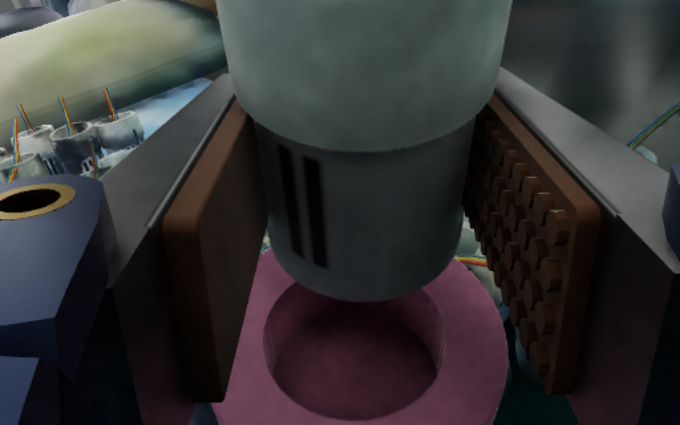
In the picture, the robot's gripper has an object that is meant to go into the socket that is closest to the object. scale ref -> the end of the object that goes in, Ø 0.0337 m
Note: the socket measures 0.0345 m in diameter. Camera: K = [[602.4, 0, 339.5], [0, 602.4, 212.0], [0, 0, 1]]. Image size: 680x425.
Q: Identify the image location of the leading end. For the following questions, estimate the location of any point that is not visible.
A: (363, 224)
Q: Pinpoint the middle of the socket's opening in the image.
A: (353, 333)
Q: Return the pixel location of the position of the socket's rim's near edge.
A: (354, 421)
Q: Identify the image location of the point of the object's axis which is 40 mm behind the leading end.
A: (362, 17)
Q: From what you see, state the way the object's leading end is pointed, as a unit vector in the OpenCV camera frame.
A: [0.03, 0.68, 0.73]
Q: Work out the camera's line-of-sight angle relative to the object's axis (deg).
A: 42 deg
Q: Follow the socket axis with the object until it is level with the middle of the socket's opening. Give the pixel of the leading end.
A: (363, 292)
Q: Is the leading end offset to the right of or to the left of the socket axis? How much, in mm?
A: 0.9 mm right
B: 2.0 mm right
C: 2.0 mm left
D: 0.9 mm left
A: B
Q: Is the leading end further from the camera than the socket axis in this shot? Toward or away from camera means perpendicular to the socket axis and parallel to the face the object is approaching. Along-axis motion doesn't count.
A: yes
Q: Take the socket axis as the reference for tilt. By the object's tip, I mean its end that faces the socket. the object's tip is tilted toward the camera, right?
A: no
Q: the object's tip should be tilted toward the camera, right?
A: yes
